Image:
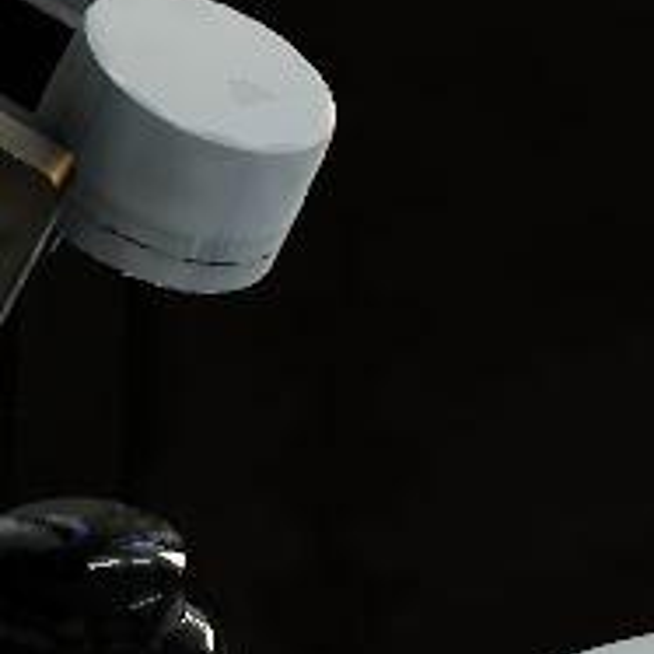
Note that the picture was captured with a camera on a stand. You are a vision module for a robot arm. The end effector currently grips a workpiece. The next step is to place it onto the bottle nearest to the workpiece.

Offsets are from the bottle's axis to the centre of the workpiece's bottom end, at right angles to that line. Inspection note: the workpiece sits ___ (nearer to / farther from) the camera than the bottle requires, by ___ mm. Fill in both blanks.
Farther from, 8.4 mm
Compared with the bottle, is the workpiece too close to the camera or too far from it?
Too far
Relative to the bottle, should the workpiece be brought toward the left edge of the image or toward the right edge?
It should be brought toward the left edge.
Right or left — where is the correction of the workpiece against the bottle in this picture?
Left
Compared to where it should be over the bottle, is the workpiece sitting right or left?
right
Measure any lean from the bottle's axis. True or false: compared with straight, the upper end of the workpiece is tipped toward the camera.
True
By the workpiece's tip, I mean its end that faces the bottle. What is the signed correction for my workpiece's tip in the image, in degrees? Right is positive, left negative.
20°
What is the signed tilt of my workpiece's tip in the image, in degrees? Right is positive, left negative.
-20°
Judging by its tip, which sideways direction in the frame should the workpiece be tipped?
Right
